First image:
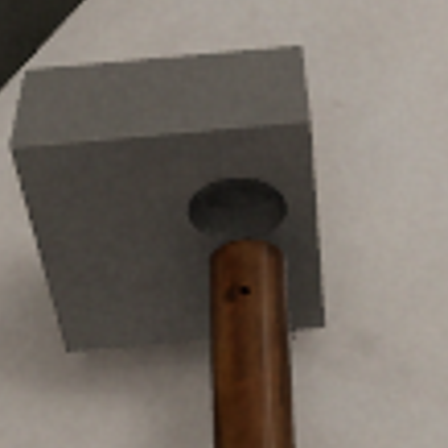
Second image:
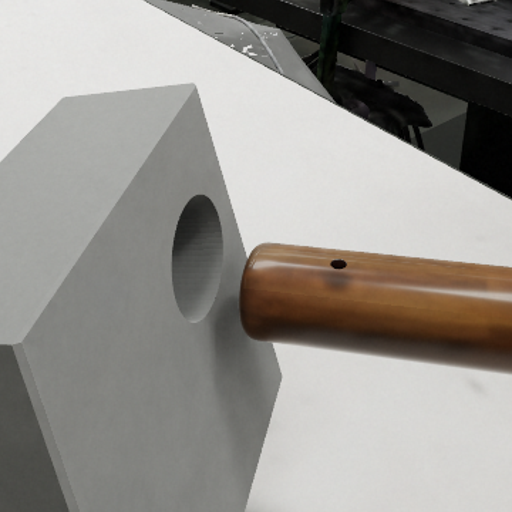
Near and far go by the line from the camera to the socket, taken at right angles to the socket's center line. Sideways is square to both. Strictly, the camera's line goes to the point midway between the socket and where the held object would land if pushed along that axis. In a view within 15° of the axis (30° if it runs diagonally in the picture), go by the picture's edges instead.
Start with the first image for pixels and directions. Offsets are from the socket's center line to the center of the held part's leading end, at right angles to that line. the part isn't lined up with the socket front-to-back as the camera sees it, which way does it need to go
forward, toward the camera
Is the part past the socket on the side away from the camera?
Yes
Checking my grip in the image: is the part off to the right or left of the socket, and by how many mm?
Right, 2 mm
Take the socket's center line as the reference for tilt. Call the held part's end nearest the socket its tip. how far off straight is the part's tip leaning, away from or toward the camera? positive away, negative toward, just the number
-7°
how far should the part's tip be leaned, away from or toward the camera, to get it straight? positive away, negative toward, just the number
+7°
